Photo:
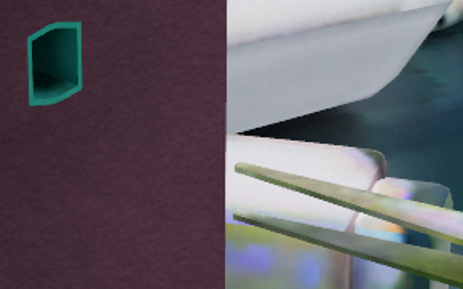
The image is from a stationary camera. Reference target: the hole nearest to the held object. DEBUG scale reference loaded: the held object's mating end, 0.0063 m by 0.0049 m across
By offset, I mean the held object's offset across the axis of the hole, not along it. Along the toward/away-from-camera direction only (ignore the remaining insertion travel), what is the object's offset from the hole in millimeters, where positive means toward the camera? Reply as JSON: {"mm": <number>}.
{"mm": -6.1}

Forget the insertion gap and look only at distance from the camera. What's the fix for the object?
Move it toward the camera.

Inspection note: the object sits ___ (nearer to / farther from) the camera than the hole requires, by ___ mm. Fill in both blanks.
Farther from, 6.1 mm

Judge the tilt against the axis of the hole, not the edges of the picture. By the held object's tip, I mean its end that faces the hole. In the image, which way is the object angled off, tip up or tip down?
Tip down

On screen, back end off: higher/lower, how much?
Higher, 6°

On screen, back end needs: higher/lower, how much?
Lower, 6°

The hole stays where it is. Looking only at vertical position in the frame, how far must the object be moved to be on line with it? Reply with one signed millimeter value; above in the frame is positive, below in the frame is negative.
+5.7 mm

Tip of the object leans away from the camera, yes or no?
No

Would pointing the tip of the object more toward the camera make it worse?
Yes
